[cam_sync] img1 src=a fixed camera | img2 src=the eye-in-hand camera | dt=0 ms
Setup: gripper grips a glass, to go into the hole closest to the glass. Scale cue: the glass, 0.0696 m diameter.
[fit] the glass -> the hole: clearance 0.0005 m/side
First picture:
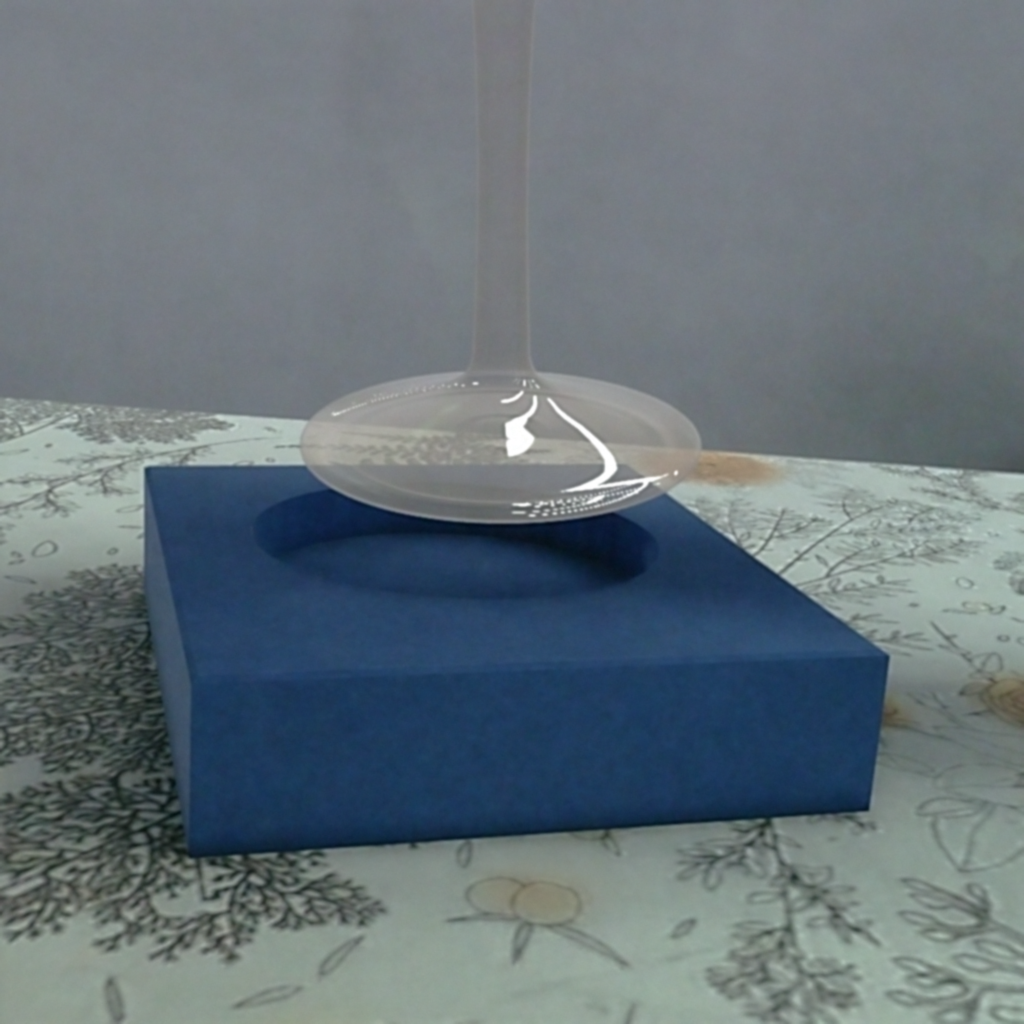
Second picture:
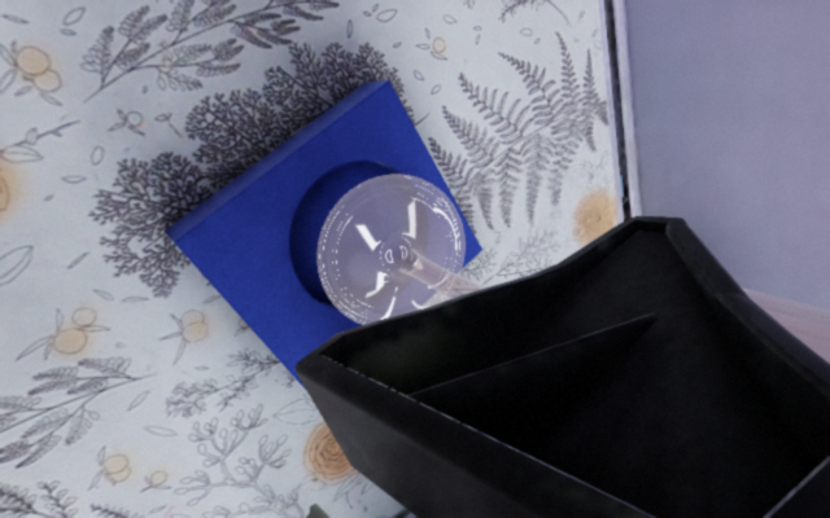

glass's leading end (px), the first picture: [500, 446]
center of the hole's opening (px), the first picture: [456, 533]
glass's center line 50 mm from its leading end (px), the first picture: [503, 158]
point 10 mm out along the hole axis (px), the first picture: [459, 478]
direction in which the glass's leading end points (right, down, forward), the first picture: [-0.01, 0.92, 0.39]
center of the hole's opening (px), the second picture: [363, 238]
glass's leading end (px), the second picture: [393, 252]
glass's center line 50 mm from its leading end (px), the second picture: [442, 280]
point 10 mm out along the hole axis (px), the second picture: [373, 242]
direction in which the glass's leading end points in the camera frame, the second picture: [-0.39, -0.22, 0.90]
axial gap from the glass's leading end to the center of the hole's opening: 14.6 mm
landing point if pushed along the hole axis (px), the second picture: [378, 246]
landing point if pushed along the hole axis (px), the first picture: [495, 527]
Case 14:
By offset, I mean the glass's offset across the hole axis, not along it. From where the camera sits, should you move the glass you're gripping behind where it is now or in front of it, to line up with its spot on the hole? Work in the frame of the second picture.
In front
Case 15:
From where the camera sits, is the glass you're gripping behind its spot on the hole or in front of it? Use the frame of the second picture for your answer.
Behind
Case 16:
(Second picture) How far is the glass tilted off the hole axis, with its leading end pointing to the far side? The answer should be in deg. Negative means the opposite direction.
8
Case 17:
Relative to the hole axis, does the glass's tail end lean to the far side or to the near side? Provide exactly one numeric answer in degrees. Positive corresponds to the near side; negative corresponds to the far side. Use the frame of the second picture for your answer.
8
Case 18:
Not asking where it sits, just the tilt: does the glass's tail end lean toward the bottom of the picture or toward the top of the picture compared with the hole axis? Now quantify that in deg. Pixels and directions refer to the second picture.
down, 3°
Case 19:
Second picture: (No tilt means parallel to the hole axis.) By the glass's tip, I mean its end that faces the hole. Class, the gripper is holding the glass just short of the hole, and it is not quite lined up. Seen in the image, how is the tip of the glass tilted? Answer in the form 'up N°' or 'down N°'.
up 3°
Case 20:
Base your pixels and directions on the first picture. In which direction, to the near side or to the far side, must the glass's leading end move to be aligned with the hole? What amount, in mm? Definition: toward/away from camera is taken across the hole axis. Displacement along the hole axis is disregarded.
near side, 5.6 mm
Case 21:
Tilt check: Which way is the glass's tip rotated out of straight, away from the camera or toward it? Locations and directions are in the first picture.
The tip is rotated 8° away from the camera.
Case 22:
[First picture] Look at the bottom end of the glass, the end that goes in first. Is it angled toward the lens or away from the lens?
away
